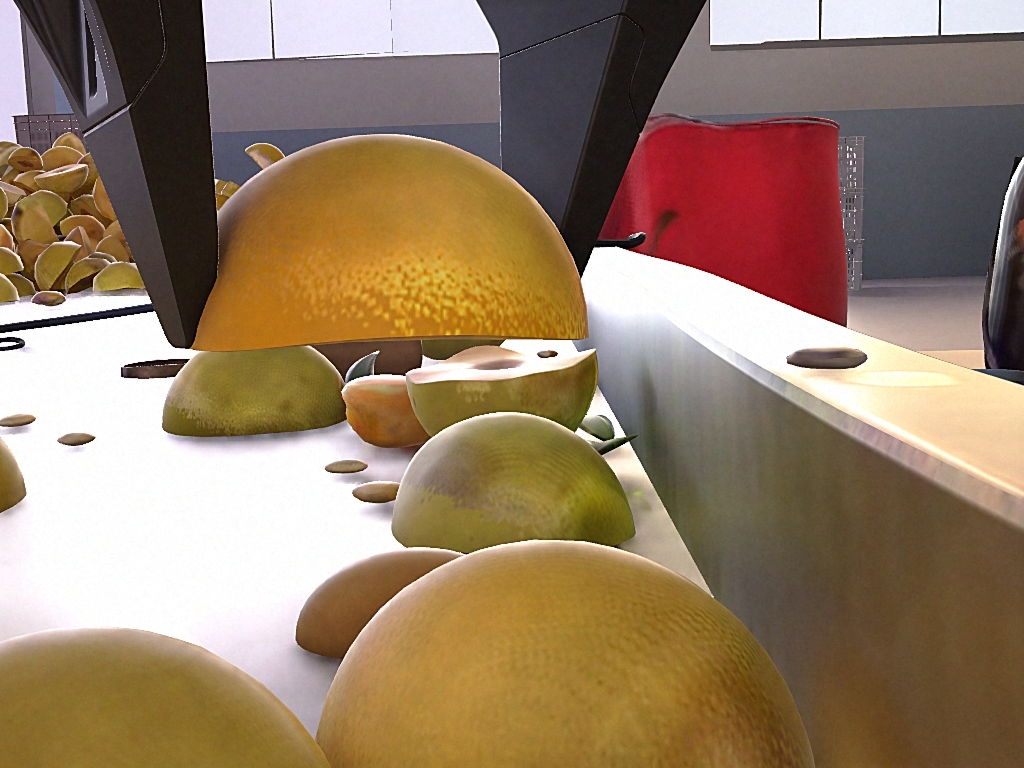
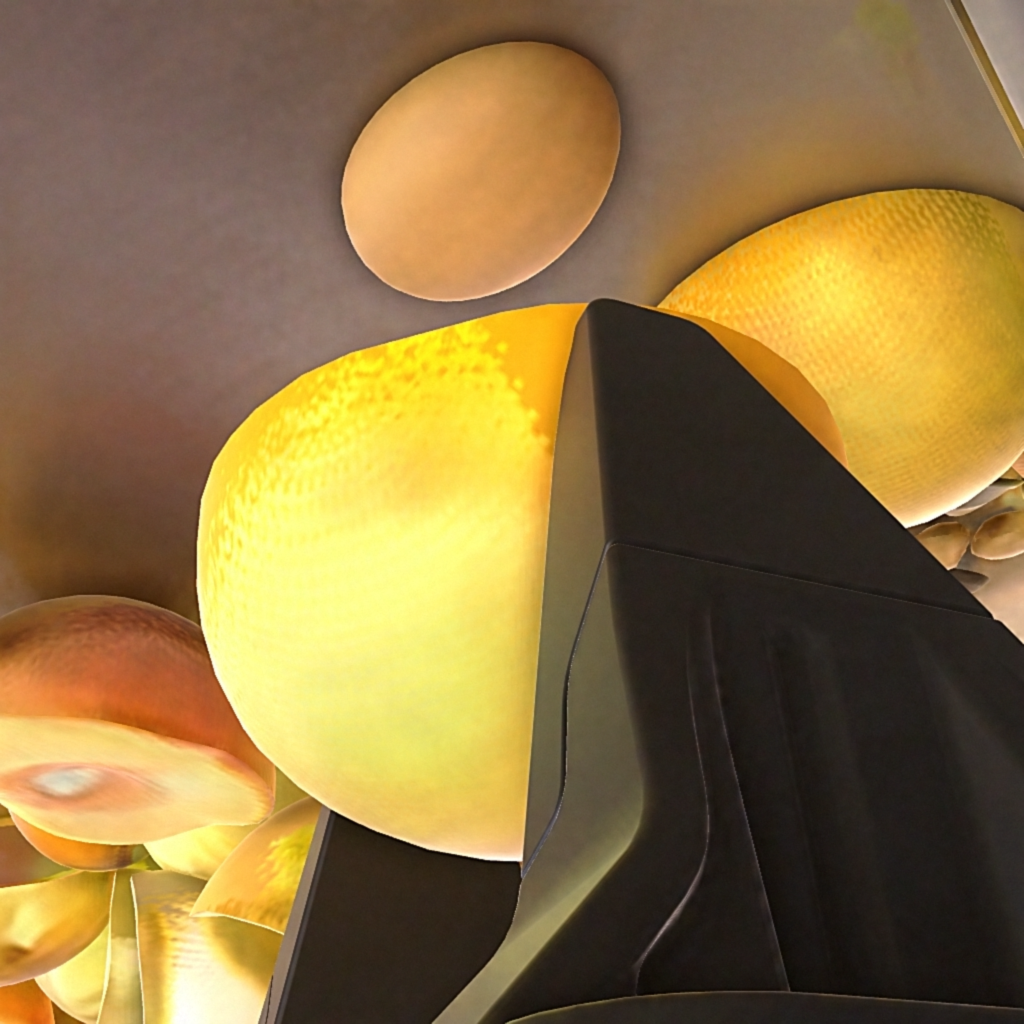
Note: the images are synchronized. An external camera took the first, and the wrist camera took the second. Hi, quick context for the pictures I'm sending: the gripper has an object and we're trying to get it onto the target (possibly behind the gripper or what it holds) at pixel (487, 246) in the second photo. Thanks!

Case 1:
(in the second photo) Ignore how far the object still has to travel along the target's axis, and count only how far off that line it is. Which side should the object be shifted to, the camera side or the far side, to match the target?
The camera side, 4.3 mm.
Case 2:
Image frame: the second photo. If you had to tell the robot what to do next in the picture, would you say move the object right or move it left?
I'd say move it left.
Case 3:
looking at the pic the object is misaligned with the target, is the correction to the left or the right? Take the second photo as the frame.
to the left
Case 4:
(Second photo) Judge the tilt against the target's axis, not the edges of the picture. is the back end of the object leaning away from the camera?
no
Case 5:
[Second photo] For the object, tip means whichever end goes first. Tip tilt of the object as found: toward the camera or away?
As found, the tip is tilted 4.1° away from the camera.
